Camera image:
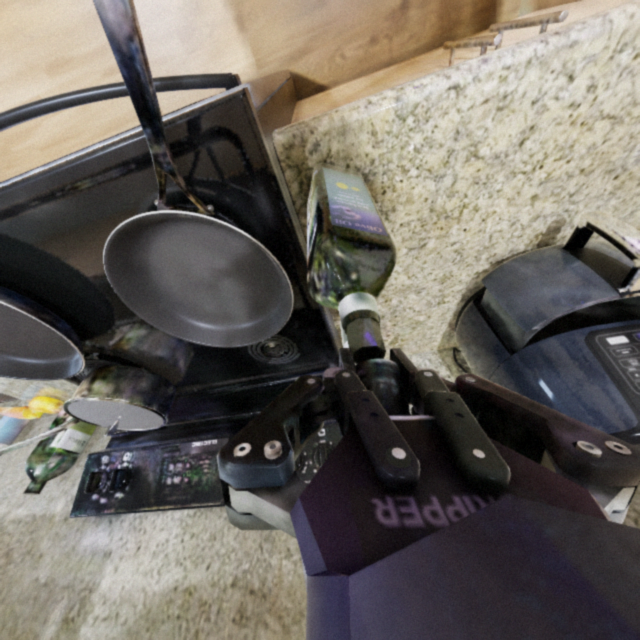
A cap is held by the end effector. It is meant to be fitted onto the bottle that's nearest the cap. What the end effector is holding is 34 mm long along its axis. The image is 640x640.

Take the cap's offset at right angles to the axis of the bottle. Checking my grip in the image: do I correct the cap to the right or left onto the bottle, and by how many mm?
Left, 2.2 mm
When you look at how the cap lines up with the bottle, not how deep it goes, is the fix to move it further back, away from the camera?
Yes
